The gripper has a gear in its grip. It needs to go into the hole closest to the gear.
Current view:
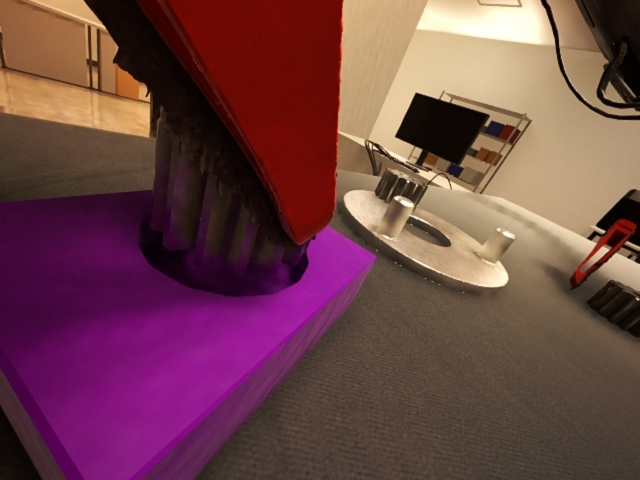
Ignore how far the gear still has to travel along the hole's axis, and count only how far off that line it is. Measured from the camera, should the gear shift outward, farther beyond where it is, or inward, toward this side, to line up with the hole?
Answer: Inward
